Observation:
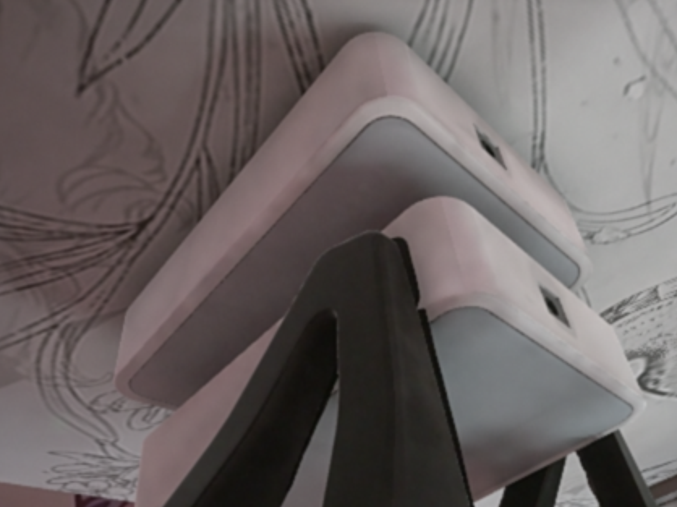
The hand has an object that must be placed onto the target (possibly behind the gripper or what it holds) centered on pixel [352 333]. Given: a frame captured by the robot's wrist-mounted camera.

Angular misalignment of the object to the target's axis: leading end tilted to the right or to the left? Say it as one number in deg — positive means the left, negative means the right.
1.1

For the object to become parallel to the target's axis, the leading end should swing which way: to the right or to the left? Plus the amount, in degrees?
right, 1.1 degrees

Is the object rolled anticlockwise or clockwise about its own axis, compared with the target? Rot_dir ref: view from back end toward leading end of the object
clockwise

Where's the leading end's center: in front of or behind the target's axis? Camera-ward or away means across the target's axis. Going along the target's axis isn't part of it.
behind

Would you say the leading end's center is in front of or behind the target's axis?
behind
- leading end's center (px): (379, 388)
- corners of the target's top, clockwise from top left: (387, 72), (608, 273), (336, 455), (98, 393)
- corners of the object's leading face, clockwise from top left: (130, 446), (439, 174), (621, 331), (350, 493)
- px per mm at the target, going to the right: 4.4
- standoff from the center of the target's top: 9.4 mm
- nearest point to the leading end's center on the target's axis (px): (356, 366)
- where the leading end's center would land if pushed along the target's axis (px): (375, 356)
